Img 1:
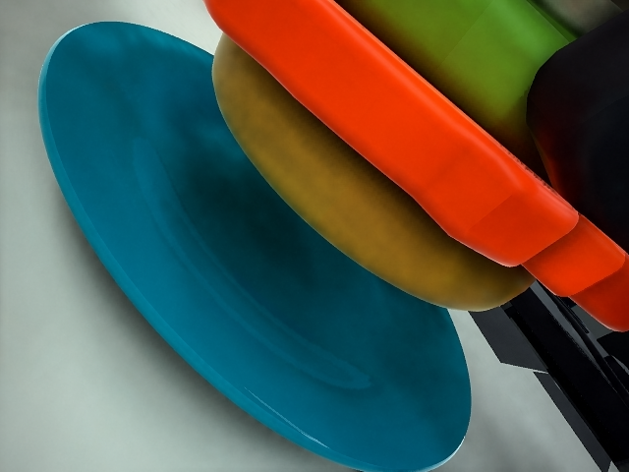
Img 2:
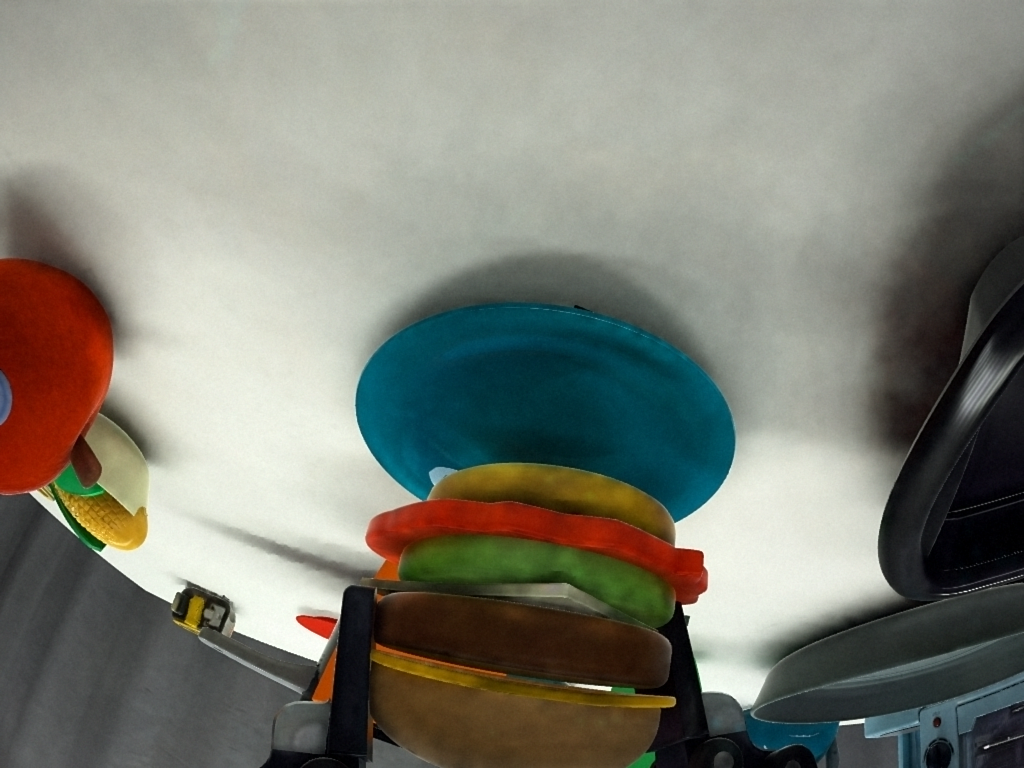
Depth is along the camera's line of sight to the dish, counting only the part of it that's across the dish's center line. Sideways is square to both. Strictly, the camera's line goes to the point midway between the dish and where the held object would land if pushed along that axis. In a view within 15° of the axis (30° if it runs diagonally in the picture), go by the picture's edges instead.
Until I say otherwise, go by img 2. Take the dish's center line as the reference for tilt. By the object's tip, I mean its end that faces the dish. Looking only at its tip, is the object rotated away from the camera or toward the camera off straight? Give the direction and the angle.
Toward the camera, 9°
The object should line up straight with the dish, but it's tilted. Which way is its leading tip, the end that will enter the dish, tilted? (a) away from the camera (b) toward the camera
b
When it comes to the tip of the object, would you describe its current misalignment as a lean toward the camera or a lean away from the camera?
Toward
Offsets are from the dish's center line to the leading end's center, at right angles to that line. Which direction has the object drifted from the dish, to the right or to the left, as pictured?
It has drifted to the right.
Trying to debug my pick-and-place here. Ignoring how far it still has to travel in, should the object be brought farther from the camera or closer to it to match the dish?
Closer
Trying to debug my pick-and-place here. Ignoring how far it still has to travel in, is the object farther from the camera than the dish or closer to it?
Farther
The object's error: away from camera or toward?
Away from the camera.
